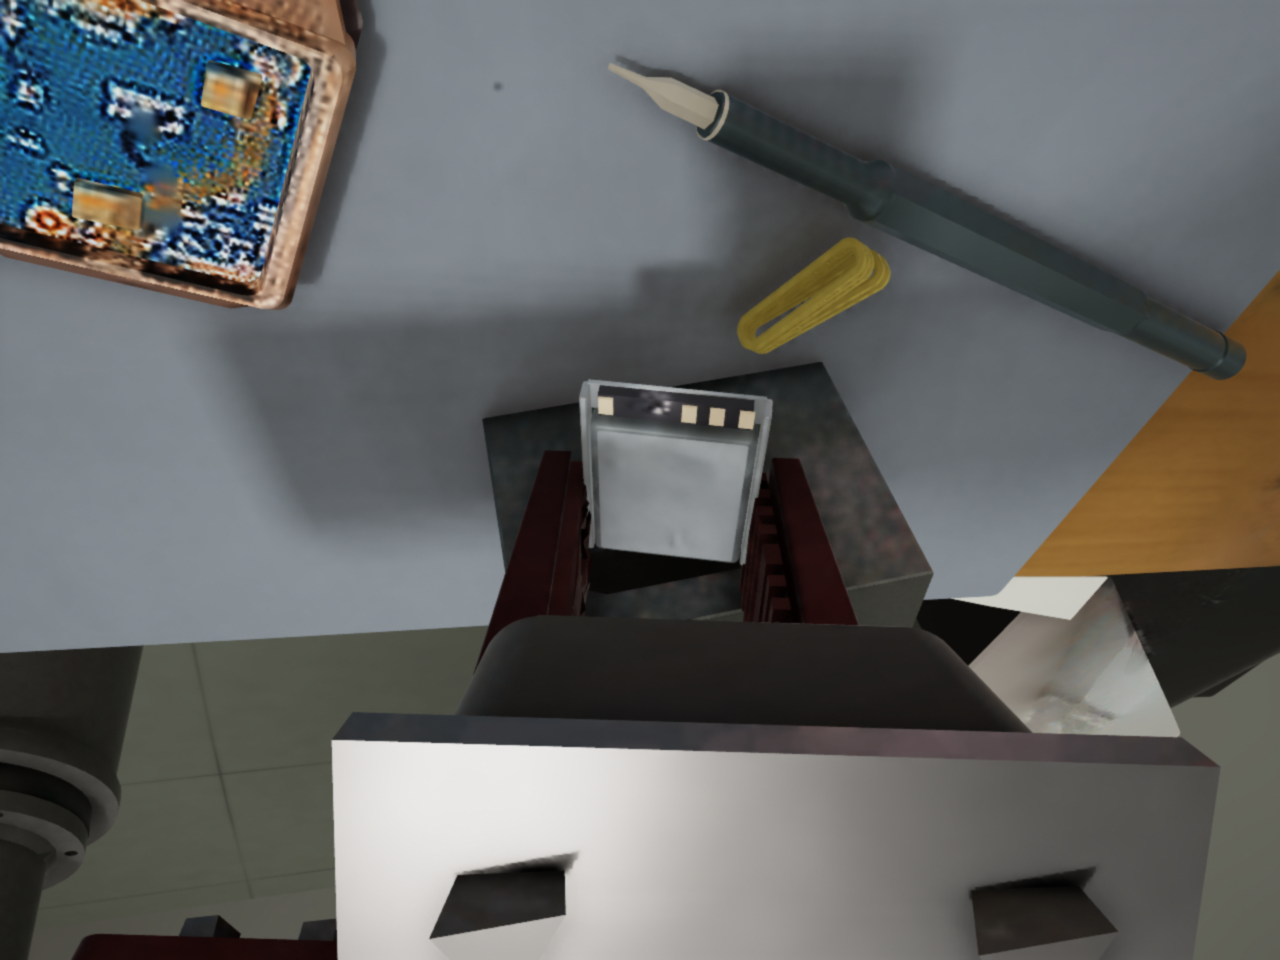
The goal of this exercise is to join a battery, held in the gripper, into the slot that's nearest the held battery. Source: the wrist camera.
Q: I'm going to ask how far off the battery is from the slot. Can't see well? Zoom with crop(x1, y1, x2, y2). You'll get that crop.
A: crop(480, 350, 900, 770)
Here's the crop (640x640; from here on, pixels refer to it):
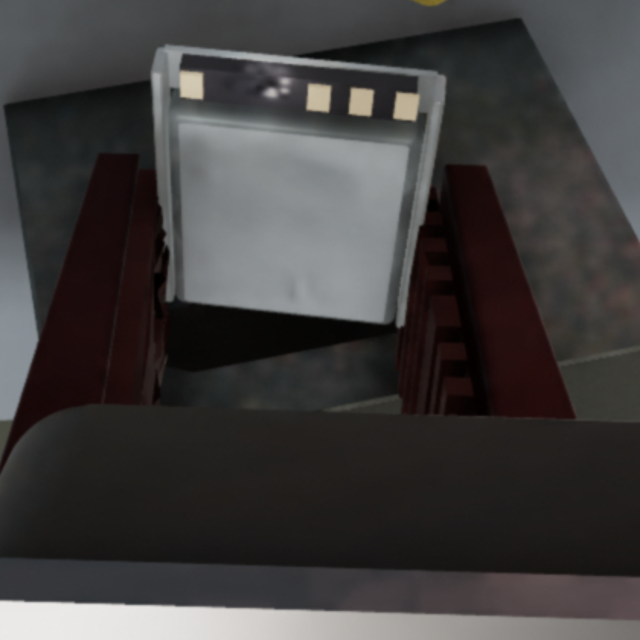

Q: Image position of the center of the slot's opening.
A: [287, 319]

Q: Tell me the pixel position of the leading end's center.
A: [285, 305]

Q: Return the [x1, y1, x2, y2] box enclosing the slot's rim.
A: [148, 264, 428, 378]

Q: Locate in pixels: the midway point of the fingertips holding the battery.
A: [287, 262]

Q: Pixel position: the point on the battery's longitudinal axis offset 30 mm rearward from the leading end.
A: [297, 82]

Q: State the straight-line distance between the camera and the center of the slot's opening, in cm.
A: 14.1 cm

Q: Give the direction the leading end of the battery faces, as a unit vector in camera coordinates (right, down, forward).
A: [-0.01, 0.65, 0.76]

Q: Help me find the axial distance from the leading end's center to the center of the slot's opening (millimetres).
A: 7.5 mm

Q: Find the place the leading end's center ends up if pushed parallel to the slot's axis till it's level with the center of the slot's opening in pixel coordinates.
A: [284, 350]

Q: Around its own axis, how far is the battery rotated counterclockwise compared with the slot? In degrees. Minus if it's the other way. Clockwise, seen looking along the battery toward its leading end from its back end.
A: -20

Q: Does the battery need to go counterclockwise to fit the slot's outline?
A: Yes

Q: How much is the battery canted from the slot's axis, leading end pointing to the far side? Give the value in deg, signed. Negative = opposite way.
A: 0

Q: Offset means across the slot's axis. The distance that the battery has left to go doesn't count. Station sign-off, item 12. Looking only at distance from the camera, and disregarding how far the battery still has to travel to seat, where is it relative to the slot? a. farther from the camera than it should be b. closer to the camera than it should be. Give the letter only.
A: b

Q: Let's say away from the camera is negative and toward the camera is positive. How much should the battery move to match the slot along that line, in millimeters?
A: -3.8 mm

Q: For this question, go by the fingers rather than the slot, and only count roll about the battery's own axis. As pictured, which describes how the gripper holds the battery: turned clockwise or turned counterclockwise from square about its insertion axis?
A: It's held turned clockwise from square.

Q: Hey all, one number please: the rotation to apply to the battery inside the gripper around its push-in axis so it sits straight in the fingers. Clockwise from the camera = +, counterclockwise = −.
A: -6°

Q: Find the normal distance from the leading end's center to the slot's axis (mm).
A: 3.8 mm
